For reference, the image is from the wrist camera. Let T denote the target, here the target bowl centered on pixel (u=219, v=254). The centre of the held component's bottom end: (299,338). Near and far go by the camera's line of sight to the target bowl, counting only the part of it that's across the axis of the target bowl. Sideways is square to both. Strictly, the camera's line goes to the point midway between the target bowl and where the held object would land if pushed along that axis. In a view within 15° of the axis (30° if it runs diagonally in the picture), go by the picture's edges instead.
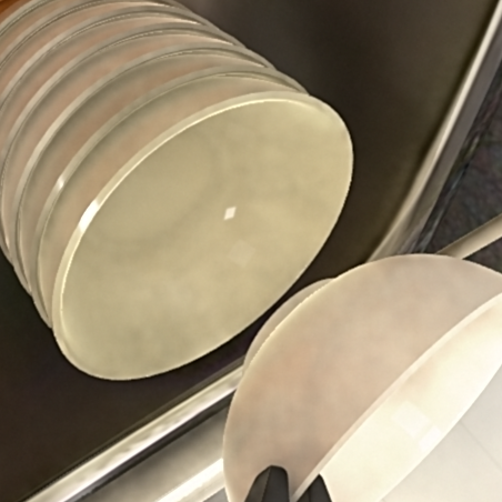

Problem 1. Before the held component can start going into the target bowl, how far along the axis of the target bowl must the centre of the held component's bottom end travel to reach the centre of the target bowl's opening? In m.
0.0307 m
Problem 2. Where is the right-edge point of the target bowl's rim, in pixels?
(344,144)
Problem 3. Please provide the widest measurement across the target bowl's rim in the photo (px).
345 px
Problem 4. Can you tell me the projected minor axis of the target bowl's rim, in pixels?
191 px
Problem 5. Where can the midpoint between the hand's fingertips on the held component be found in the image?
(282,473)
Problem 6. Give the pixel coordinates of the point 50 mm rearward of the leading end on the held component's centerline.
(406,440)
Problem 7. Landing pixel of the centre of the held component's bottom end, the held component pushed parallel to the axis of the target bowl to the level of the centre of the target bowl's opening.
(244,279)
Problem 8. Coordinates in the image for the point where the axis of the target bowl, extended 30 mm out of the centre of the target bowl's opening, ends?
(279,317)
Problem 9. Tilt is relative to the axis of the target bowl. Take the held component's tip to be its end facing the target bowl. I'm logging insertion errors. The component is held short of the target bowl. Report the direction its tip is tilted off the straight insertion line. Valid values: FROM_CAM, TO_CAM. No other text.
FROM_CAM
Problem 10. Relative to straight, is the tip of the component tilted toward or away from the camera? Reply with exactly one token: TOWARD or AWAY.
AWAY
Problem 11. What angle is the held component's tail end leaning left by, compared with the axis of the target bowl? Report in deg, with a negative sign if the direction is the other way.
-4
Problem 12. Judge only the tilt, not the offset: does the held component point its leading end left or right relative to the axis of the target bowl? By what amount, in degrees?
left, 4 degrees
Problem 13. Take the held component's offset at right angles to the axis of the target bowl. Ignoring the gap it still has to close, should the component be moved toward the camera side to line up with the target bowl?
Yes
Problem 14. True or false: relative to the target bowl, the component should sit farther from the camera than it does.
False
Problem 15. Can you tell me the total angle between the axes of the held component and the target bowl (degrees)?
7 degrees
